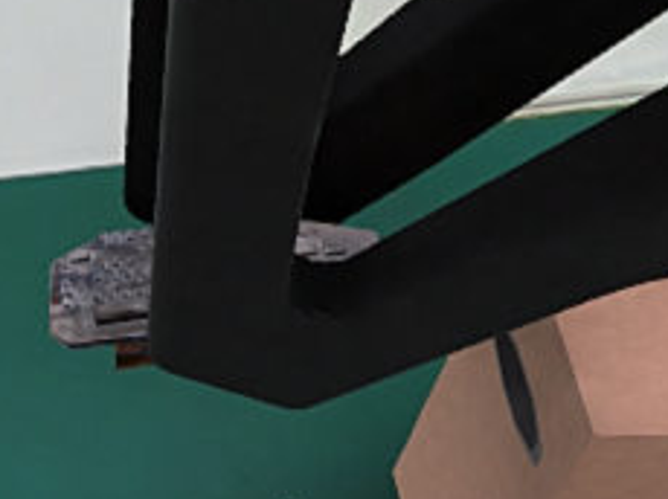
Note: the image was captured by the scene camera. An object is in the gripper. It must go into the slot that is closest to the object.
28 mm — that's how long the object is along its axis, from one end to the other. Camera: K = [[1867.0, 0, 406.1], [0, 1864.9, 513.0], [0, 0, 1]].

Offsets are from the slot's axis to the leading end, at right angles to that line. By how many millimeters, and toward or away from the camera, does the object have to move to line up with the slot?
8.0 mm away from the camera.

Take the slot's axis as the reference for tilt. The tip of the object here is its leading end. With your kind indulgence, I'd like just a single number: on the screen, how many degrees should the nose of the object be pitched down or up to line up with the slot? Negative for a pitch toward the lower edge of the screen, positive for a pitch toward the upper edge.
-9°

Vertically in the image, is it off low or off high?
High

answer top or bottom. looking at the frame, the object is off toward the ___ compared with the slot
top

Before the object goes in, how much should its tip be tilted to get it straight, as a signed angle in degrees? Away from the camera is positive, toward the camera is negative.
+9°

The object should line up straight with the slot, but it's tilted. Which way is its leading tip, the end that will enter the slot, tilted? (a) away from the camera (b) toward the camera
b
